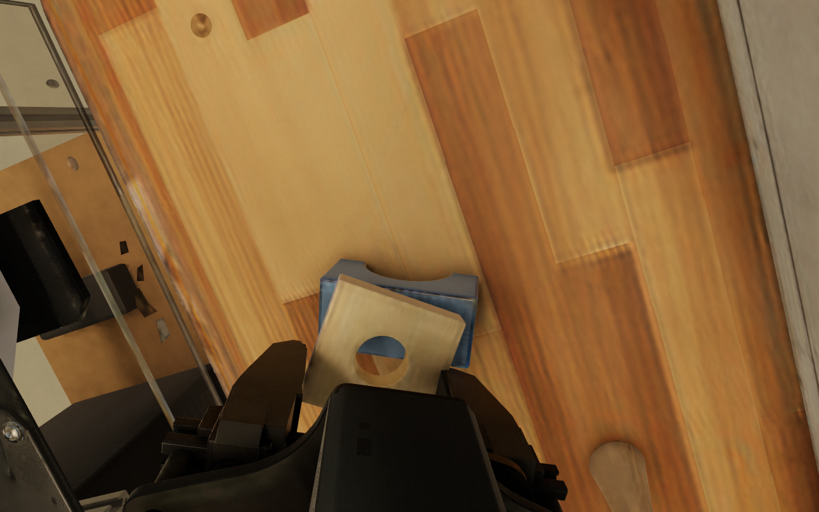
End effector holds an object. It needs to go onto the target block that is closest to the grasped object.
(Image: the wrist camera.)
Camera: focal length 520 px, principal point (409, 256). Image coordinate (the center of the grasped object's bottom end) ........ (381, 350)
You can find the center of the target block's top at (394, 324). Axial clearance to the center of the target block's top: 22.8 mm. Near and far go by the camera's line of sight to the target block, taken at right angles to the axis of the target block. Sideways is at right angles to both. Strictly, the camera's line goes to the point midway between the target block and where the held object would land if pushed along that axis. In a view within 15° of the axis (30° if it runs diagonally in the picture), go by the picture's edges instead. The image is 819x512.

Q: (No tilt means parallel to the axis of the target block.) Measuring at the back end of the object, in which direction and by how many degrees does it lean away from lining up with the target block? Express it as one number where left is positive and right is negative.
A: -10.9°

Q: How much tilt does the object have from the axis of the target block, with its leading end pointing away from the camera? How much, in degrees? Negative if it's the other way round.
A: 11.5

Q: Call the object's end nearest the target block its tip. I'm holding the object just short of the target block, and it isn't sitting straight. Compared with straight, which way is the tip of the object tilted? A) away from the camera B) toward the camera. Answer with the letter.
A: A

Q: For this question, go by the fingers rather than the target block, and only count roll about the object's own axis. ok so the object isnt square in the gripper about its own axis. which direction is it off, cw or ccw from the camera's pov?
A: cw

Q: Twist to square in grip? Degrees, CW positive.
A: -9.2°

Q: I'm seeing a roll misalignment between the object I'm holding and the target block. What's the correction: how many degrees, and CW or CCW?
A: 15.1° CCW

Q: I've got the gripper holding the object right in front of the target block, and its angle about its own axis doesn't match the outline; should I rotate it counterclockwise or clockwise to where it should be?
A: Rotate it 15.1° counterclockwise.
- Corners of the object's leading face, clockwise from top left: (340, 272), (461, 313), (419, 423), (299, 387)
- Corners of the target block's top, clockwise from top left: (318, 277), (478, 297), (469, 370), (316, 348)
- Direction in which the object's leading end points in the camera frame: [-0.10, -0.16, 0.98]
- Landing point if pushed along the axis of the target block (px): (393, 324)
